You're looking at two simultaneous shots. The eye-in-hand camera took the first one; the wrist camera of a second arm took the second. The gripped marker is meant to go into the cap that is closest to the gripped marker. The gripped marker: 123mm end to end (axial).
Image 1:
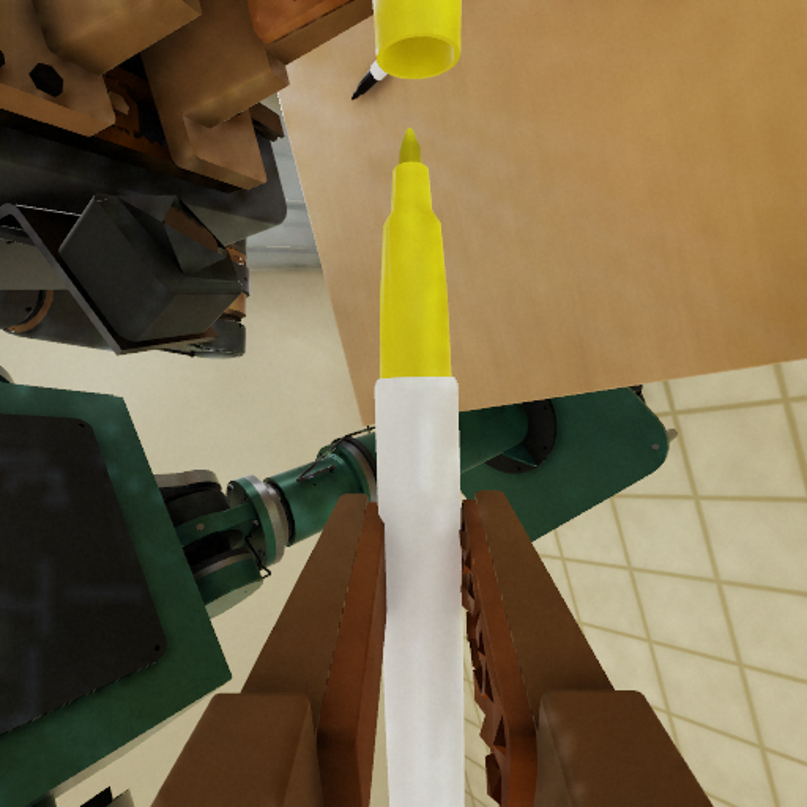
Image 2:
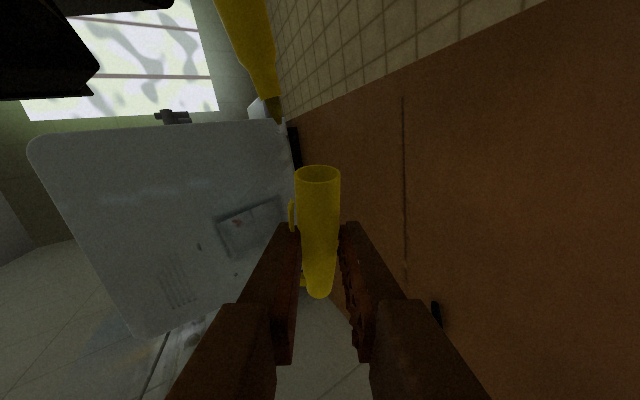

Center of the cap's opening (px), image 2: (317, 173)
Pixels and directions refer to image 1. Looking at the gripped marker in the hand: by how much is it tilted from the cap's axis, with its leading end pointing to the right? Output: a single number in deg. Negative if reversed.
0
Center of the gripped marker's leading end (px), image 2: (279, 124)
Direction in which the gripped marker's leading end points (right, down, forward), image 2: [0.24, 0.86, 0.46]
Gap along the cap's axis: 13.0 mm
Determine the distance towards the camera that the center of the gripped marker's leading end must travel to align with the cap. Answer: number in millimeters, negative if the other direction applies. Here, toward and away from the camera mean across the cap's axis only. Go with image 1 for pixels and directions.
-9.0
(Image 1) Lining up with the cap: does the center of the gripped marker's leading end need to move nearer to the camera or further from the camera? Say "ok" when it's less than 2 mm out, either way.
Further
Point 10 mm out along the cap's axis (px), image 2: (316, 136)
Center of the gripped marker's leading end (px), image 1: (409, 130)
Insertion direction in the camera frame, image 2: [0.01, 0.85, 0.52]
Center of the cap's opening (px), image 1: (418, 58)
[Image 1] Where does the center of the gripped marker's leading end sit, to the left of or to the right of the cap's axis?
Left
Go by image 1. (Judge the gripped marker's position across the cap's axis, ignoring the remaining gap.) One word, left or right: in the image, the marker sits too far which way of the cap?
left
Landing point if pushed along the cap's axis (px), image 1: (406, 23)
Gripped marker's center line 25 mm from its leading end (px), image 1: (413, 303)
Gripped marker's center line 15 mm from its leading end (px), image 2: (256, 51)
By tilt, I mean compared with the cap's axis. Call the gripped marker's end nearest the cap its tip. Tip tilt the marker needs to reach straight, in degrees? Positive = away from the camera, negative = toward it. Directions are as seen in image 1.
-14°
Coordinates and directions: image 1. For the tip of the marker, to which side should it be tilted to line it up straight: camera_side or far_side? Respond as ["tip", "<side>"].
["tip", "camera_side"]
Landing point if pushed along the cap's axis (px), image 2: (285, 172)
